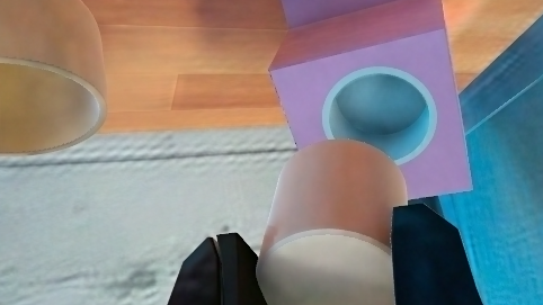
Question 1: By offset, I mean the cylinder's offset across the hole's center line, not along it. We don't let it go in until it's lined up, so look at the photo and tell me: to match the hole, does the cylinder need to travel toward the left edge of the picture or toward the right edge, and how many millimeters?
Toward the right edge, 7 mm

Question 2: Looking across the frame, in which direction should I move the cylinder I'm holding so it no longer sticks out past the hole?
To the right.

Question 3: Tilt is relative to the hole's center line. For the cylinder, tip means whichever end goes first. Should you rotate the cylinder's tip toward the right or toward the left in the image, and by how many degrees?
Toward the right, 3.1°

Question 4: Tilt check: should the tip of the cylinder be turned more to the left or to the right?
right

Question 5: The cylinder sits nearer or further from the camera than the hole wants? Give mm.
Nearer, 6 mm.

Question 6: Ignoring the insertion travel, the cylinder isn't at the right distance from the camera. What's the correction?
Move it farther from the camera.

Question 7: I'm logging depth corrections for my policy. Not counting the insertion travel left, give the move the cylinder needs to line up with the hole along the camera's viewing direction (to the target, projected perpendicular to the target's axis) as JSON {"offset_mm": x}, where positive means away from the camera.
{"offset_mm": 6}
